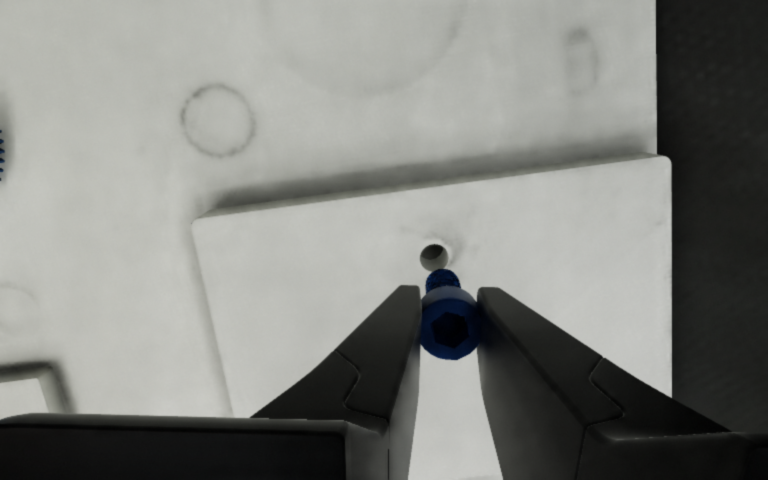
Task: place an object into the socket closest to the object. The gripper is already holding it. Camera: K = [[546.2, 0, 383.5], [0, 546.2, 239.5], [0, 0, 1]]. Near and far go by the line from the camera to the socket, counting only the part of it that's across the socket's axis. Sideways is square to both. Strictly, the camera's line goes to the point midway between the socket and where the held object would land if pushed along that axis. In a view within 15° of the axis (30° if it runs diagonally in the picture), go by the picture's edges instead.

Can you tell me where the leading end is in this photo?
(442, 284)
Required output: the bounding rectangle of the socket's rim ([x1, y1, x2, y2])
[420, 244, 448, 271]
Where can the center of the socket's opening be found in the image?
(434, 258)
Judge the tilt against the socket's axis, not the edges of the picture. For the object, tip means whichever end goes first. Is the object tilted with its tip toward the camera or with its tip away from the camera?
It's tilted 2° with its tip away from the camera.
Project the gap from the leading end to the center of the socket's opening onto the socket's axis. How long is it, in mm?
43.2 mm
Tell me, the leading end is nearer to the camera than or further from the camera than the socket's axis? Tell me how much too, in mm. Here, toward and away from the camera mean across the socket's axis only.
6.5 mm nearer
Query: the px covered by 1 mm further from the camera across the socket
3.0
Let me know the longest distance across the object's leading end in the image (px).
35
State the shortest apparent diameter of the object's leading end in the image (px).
32
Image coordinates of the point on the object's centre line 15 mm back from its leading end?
(446, 306)
